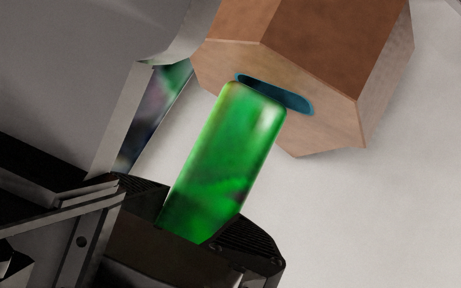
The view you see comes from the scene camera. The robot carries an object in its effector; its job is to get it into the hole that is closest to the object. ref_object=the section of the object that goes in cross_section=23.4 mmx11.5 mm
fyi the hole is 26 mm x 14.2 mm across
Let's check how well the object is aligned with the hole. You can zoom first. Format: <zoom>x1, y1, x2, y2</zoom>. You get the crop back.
<zoom>90, 38, 340, 288</zoom>
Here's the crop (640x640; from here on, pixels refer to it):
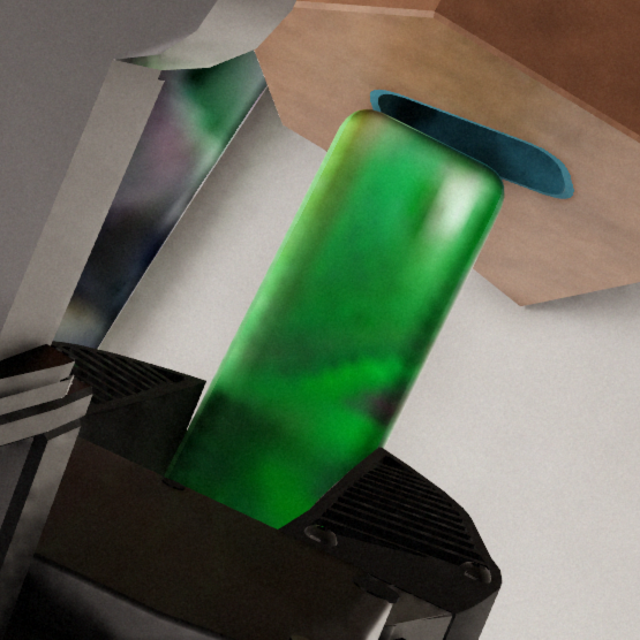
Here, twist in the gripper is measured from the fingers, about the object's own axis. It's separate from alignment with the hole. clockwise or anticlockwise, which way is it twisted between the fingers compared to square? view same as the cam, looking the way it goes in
clockwise
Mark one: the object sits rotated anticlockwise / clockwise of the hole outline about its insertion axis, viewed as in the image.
clockwise
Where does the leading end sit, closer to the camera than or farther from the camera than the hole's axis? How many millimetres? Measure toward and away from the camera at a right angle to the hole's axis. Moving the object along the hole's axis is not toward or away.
1.4 mm farther
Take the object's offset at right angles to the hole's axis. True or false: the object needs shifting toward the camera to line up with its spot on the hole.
True
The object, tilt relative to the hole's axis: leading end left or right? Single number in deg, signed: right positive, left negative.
0
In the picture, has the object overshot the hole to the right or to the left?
It has overshot to the left.
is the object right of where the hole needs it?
no
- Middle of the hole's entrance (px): (471, 144)
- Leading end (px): (432, 144)
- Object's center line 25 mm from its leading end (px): (346, 310)
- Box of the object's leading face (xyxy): [357, 101, 508, 188]
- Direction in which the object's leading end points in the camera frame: [0.44, -0.85, 0.31]
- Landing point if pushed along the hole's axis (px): (439, 132)
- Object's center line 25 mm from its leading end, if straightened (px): (347, 310)
